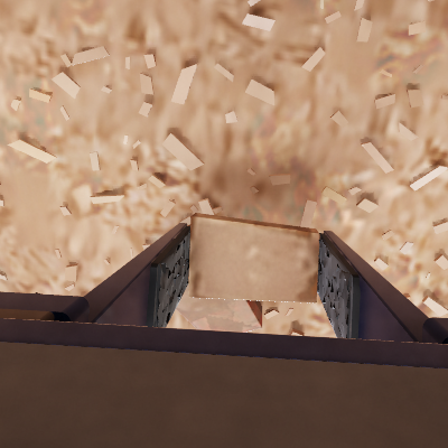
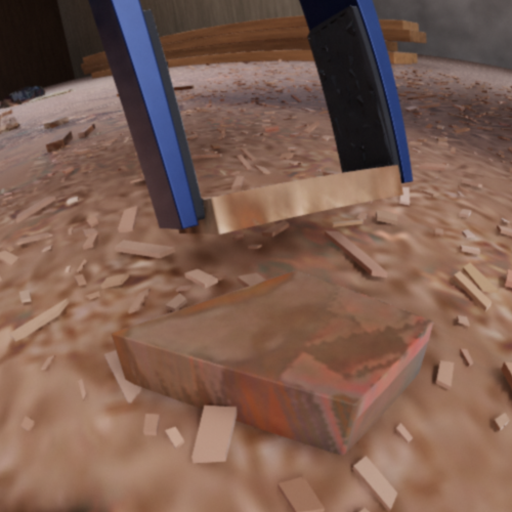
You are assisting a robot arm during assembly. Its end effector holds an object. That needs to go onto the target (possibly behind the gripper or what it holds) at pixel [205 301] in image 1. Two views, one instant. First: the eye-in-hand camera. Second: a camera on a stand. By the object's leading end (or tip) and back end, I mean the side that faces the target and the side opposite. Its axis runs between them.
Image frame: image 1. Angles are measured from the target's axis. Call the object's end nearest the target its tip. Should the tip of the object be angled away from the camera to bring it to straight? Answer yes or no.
no
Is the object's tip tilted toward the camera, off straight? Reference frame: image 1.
No.
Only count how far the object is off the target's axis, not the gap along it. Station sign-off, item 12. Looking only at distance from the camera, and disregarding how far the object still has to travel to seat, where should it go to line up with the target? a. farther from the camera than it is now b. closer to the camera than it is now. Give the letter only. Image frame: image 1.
a
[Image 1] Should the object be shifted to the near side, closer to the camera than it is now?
No
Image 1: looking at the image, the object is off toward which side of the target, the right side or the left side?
the right side
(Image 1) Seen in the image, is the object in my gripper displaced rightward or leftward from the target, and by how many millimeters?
Rightward, 19 mm
